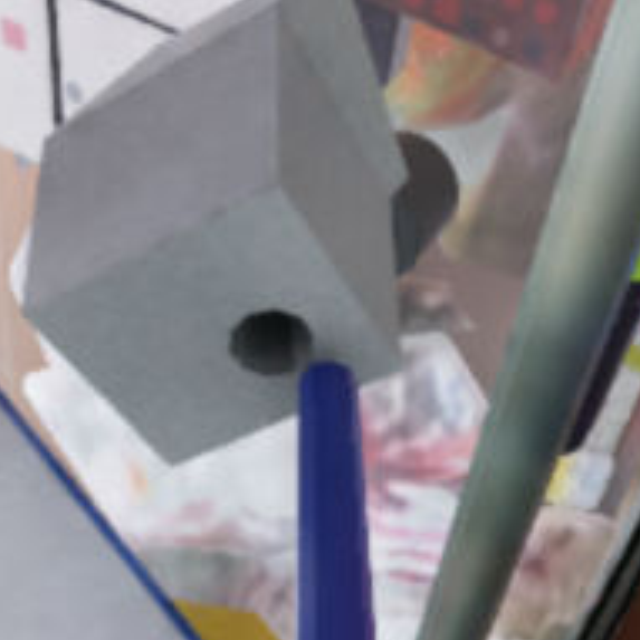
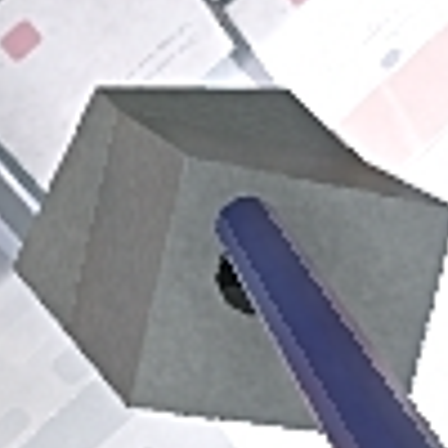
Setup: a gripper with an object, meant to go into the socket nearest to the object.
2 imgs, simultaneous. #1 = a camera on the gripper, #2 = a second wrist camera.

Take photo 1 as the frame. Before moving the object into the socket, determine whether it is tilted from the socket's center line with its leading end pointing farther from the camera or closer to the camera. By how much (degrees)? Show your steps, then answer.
Leading end at (327, 386)
30 mm back along its center line: (332, 545)
If it were straight, that would be at (333, 572)
The difference has a component of 23.9 px closer to the camera
At about 5.29 px/mm, that's 23.9 / 5.29 = 4.5 mm
Its rear end leans asin(4.5 / 30) = 9° that way, so its leading end points farther from the camera
Answer: 9 degrees farther
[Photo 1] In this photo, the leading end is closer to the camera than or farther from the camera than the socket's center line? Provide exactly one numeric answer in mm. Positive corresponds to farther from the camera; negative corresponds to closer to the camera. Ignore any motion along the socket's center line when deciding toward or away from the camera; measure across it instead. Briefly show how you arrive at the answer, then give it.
Photo 1: leading end at (327, 386), socket at (271, 344)
Photo 2: leading end at (246, 226), socket at (259, 273)
Let g be the gap along the axis, d the offset away from photo 1's camera, and s the offset to the right in photo 1
s ≈ 7.2 mm
In photo 1 it looks 5.2 mm out along the axis: 0.68 g + 0.73 d - 0.02 s = 5.2
In photo 2 it looks -3.6 mm across the axis (down is positive): -1.0 d - 0.06 s = -3.6
Solving: g = 4.5 mm, d = 3.2 mm
Answer: 3.2
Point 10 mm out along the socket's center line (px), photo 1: (271, 401)
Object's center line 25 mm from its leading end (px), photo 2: (294, 301)
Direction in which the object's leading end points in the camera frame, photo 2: [-0.26, -0.35, 0.90]
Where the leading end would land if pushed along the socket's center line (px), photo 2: (236, 218)
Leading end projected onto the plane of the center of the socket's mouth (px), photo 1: (326, 362)
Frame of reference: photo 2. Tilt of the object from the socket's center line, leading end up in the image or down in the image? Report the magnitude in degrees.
6 degrees up
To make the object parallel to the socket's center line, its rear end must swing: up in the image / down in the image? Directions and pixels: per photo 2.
Up
